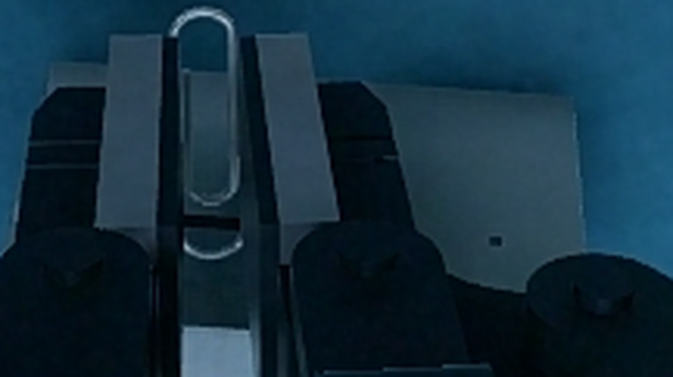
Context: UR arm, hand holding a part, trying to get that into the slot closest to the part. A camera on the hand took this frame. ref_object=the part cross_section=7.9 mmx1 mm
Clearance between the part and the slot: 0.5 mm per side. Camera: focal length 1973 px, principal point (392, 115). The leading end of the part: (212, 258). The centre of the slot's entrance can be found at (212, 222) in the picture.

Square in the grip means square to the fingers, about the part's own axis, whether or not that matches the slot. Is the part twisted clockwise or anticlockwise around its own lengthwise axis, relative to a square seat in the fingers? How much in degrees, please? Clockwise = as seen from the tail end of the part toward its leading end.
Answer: 2 degrees anticlockwise

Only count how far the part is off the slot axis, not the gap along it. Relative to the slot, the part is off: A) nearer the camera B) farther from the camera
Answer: A

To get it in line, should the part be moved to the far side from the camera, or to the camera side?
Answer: To the far side from the camera, 8.0 mm.

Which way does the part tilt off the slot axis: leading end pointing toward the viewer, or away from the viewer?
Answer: toward

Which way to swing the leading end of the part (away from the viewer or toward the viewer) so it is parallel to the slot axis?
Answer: away

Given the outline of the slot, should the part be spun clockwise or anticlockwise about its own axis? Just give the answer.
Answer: clockwise

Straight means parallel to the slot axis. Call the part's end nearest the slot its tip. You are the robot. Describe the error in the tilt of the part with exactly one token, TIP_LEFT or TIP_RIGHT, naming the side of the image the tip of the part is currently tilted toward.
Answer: TIP_RIGHT

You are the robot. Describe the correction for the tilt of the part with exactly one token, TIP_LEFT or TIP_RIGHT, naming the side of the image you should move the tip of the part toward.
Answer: TIP_LEFT

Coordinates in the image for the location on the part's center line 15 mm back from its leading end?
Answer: (210, 130)

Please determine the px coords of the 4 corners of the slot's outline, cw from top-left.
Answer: (172, 213), (253, 218), (252, 231), (170, 225)

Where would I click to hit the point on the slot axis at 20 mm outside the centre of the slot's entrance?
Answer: (214, 75)

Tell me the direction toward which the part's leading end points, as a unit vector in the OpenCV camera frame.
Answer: [-0.03, 0.89, 0.46]

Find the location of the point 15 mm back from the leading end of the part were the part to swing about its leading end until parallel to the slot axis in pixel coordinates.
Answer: (214, 148)

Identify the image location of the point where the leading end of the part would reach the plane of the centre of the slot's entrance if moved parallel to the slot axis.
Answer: (211, 273)
